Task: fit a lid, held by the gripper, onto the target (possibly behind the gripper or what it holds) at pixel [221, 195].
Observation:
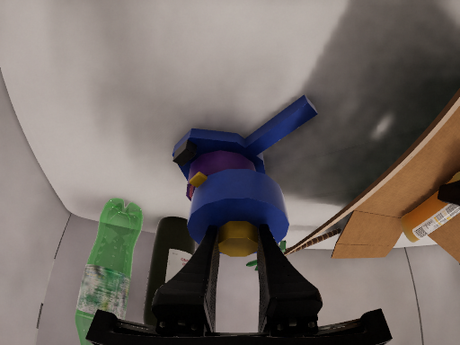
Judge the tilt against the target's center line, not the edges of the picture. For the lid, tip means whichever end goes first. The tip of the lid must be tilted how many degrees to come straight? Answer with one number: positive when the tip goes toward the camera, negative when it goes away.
+9°

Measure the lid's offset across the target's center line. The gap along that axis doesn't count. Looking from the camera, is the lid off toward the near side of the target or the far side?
Near side

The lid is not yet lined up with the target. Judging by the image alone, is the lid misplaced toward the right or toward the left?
Toward the right

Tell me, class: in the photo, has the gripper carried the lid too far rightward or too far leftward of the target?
It has carried it too far rightward.

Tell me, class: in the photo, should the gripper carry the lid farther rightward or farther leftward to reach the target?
It should carry it farther leftward.
